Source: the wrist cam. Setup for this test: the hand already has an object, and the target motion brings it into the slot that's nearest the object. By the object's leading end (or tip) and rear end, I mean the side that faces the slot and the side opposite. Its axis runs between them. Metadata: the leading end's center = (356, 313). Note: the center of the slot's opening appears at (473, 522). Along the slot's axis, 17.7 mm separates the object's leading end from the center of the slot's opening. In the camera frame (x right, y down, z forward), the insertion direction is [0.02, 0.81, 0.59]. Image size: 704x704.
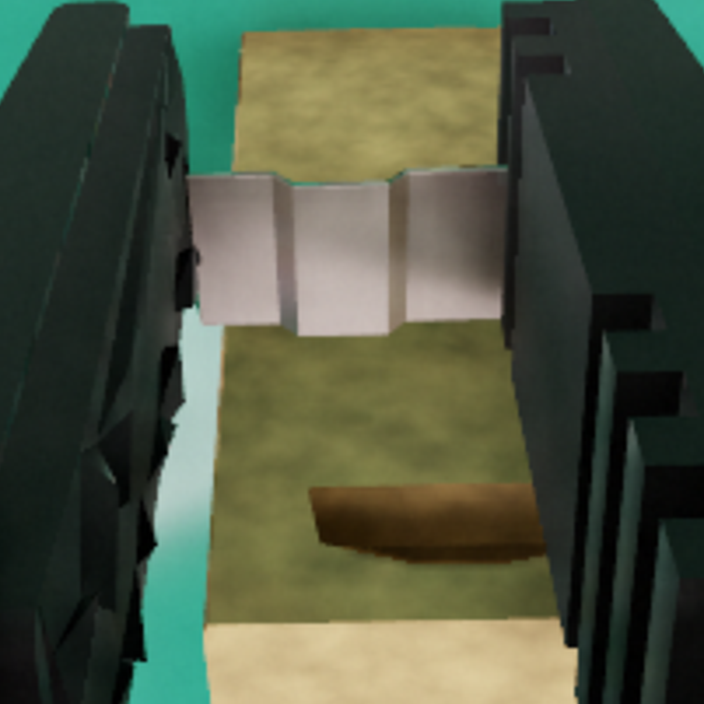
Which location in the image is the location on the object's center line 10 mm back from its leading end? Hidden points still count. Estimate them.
(355, 167)
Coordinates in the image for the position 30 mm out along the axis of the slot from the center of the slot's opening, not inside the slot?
(502, 129)
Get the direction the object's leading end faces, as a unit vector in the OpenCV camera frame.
[0.02, 0.81, 0.59]
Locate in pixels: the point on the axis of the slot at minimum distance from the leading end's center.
(488, 314)
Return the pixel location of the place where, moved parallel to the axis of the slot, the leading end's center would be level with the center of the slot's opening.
(357, 521)
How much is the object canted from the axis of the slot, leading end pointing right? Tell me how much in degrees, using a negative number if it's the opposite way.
0
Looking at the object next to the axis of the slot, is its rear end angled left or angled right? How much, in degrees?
0°
